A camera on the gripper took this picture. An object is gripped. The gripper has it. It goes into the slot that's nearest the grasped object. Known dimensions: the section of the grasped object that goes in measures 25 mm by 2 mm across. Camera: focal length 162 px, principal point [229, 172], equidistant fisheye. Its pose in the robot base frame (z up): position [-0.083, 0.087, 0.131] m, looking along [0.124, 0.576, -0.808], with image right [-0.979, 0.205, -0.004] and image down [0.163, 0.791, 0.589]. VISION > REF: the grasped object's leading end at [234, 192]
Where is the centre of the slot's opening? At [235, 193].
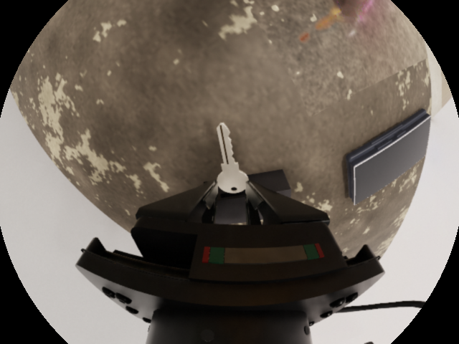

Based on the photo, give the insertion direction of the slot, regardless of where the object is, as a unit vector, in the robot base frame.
[0.00, 1.00, 0.00]
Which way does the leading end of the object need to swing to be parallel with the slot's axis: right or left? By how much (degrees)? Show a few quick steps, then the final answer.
Leading end at [234, 192]
50 mm back along its center line: [224, 139]
If it were straight, that would be at [220, 138]
The difference has a component of 3.3 px right
At about 1.53 px/mm, that's 3.3 / 1.53 = 2.2 mm
Its rear end leans asin(2.2 / 50) = 3° that way, so its leading end points left
=> right, 3 degrees
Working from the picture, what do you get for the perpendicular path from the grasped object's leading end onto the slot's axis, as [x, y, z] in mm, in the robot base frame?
[0.9, 0.0, -7.3]
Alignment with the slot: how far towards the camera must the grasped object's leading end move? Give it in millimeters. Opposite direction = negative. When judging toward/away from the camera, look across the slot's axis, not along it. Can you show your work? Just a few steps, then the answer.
Leading end at [234, 192], slot at [235, 193]
Gap along the axis ≈ 8.2 mm
Pushed straight in, it lands at [236, 199]
Its miss has a component of 5.8 px closer to the camera
Scale that way ≈ 0.79 px/mm
Offset = 5.8 / 0.79 = 7.3 mm
=> -7.3
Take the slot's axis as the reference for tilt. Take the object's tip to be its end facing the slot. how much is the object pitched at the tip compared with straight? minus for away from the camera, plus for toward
-3°
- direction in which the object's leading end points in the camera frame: [0.15, 0.77, 0.62]
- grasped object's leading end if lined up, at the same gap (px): [233, 187]
